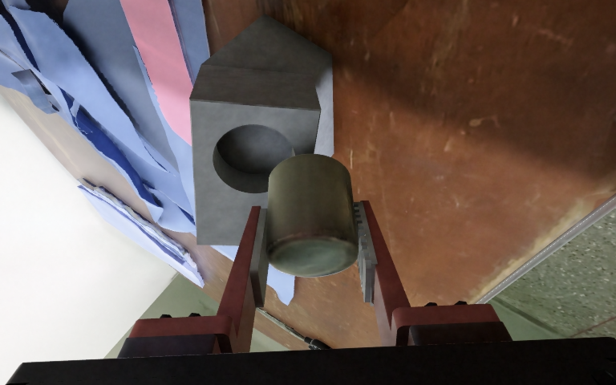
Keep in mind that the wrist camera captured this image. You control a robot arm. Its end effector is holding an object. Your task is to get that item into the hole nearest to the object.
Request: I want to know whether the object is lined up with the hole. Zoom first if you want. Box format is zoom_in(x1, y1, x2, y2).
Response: zoom_in(220, 80, 500, 360)
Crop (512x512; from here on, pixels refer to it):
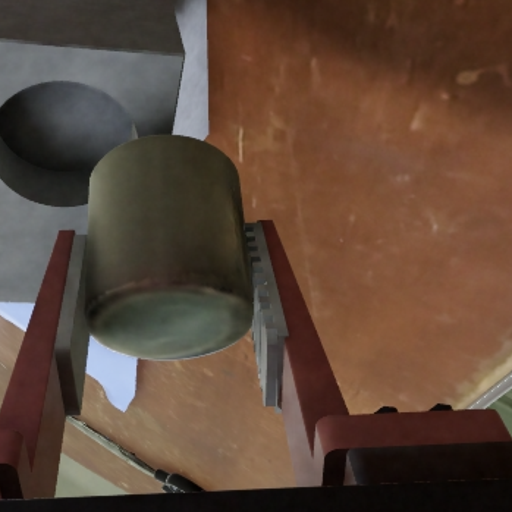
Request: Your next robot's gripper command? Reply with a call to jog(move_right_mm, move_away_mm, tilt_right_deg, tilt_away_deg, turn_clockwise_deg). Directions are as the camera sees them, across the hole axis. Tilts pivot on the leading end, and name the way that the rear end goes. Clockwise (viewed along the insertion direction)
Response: jog(-25.2, -6.3, 4, -15, 0)
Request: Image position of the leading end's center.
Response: x=164, y=182
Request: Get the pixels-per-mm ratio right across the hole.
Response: 3.9
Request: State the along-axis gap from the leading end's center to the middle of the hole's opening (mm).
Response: 9.5
